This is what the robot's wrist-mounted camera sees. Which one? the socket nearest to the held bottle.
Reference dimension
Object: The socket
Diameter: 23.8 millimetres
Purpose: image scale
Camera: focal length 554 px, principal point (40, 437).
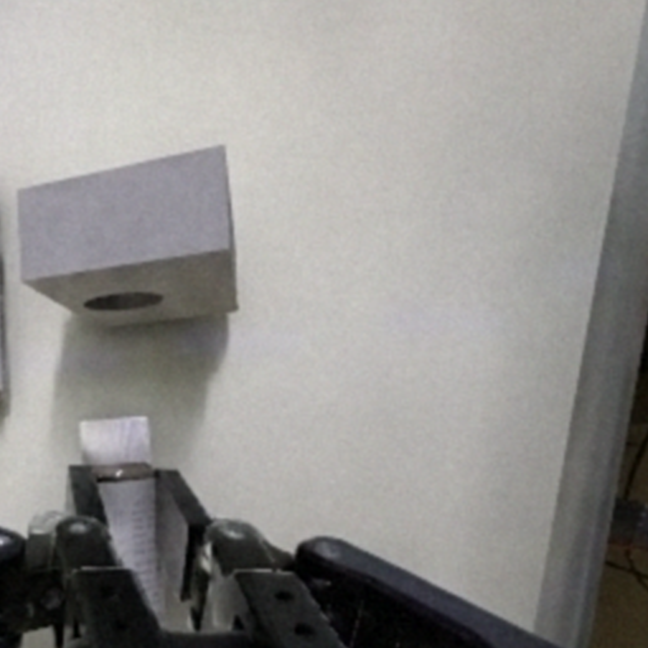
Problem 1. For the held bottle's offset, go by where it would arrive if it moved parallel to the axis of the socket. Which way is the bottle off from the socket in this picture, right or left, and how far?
Left, 5 mm
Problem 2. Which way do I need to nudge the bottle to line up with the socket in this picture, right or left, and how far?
Right, 5 mm
